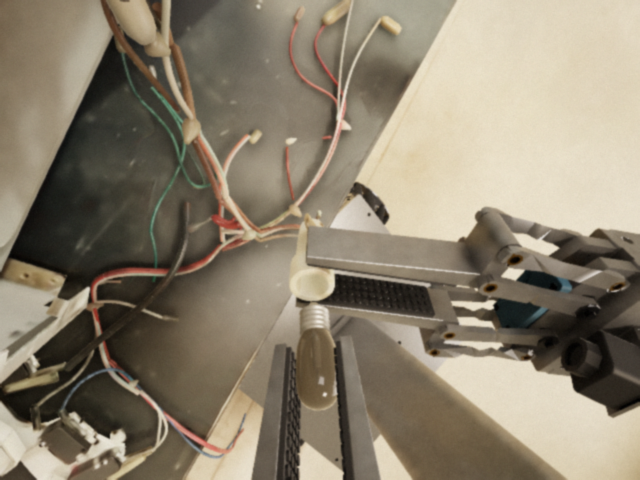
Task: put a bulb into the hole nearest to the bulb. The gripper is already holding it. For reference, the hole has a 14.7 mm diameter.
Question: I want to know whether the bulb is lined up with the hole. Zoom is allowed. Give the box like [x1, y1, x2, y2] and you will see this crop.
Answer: [220, 220, 430, 430]
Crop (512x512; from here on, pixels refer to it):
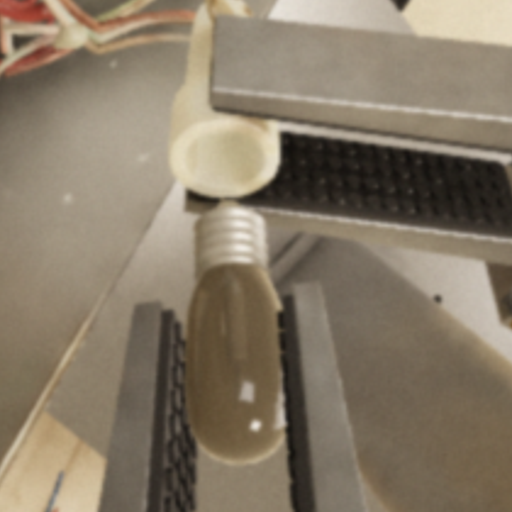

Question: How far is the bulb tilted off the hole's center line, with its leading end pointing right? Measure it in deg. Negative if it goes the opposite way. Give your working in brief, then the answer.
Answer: Leading end at (228, 204)
30 mm back along its center line: (237, 358)
If it were straight, that would be at (228, 345)
The difference has a component of 9.0 px right
At about 6.06 px/mm, that's 9.0 / 6.06 = 1.5 mm
Its tail end leans asin(1.5 / 30) = 3° that way, so its leading end points left
So: -3

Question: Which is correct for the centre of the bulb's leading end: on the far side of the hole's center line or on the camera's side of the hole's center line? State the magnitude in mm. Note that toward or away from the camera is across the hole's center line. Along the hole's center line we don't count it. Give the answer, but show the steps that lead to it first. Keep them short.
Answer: Leading end at (228, 204), hole at (224, 161)
Gap along the axis ≈ 3.6 mm
Pushed straight in, it lands at (227, 190)
Its miss has a component of 29.2 px away from the camera
Scale that way ≈ 3.58 px/mm
Offset = 29.2 / 3.58 = 8.2 mm
So: far side, 8.2 mm

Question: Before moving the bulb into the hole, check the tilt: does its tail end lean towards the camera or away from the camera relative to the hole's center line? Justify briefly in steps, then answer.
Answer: If it were straight, the bulb would be seen about 48° from end-on
It's seen about 57° from end-on
Its tail end leans 57 - 48 = 9° away from the camera, so its leading end points towards the camera
So: away

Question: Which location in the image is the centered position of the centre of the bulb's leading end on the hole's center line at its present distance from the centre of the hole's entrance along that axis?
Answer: (224, 175)
